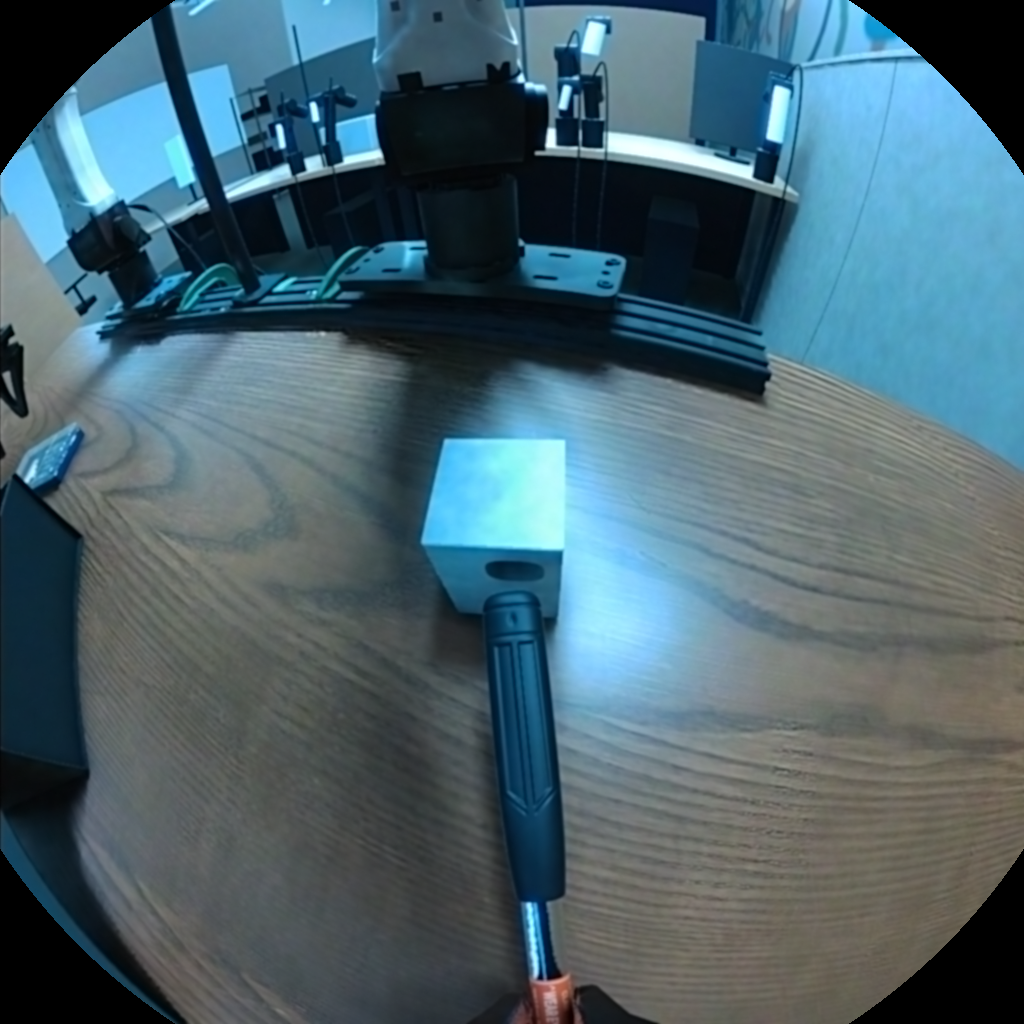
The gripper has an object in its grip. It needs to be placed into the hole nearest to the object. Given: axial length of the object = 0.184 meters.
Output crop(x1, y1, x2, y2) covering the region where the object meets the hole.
crop(340, 430, 710, 800)
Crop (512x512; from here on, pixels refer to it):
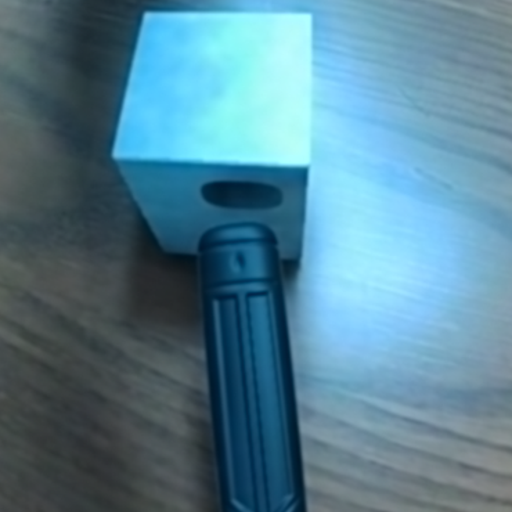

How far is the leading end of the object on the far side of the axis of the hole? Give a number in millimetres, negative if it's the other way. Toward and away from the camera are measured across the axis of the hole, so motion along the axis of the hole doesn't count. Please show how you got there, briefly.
Leading end at (236, 227), hole at (241, 195)
Gap along the axis ≈ 12.2 mm
Pushed straight in, it lands at (240, 173)
Its miss has a component of 22.6 px toward the camera
Scale that way ≈ 2.0 px/mm
Offset = 22.6 / 2.0 = 11.3 mm
So: -11.3

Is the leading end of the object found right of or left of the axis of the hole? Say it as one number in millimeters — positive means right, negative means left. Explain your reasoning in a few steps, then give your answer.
Leading end at (236, 227), hole at (241, 195)
Gap along the axis ≈ 12.2 mm
Pushed straight in, it lands at (240, 173)
Its miss has a component of 2.7 px left
Scale that way ≈ 4.61 px/mm
Offset = 2.7 / 4.61 = 0.6 mm
So: -0.6

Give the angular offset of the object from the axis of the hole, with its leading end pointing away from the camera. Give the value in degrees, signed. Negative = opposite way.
1

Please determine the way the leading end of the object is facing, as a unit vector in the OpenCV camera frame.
[-0.09, -0.83, 0.55]

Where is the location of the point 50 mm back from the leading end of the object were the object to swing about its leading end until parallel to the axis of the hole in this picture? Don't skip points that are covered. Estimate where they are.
(212, 483)
